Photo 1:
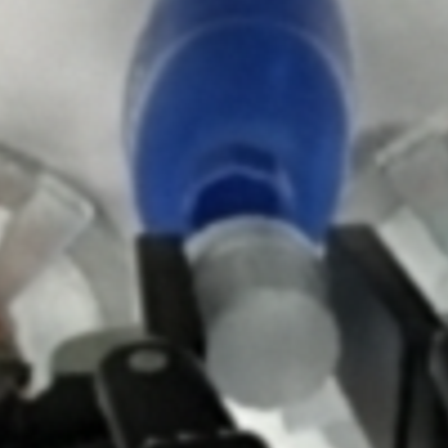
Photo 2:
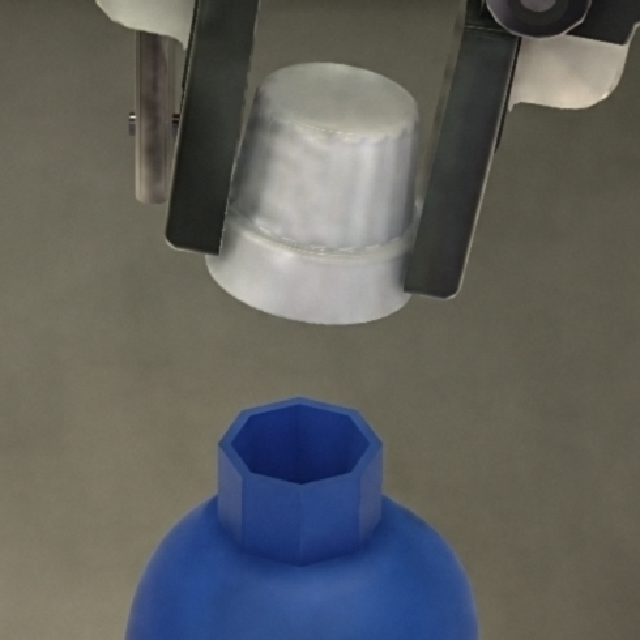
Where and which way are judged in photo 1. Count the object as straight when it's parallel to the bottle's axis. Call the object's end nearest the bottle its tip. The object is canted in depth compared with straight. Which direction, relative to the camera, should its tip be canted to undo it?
Toward the camera

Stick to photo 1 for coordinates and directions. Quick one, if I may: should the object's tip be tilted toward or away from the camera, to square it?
Toward

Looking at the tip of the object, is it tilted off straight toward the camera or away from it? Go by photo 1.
Away

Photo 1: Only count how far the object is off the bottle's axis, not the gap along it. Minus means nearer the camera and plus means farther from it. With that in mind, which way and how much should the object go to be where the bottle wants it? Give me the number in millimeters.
-1.8 mm

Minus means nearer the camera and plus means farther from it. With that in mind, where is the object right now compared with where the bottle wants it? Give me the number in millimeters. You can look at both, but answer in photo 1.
+1.8 mm

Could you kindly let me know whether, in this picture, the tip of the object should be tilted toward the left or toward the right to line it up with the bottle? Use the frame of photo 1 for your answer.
The tip should be tilted toward the right.

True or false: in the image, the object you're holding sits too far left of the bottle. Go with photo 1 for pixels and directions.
False

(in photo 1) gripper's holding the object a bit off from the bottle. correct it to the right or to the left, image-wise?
to the left
